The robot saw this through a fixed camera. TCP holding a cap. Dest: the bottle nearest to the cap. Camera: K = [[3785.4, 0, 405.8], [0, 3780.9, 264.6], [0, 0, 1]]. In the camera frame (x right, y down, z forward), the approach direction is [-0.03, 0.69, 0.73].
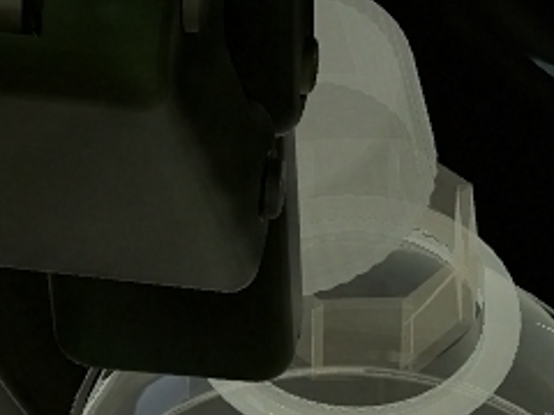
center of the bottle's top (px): (357, 221)
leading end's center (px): (282, 181)
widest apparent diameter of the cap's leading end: 314 px
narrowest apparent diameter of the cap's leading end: 229 px
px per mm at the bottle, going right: 10.7
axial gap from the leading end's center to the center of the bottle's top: 5.0 mm
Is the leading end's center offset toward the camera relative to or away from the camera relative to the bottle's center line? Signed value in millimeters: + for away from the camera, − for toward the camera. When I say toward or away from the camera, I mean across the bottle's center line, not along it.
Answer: +0.1
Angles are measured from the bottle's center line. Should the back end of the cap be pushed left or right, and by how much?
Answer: Right, 10°
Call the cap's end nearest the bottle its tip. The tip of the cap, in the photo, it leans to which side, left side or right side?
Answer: right
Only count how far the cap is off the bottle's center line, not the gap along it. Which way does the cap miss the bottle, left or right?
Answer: left
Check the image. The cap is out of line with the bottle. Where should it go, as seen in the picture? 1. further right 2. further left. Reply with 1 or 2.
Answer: 1
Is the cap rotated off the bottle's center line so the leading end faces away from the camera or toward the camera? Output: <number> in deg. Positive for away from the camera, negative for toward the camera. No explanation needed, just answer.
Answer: +3
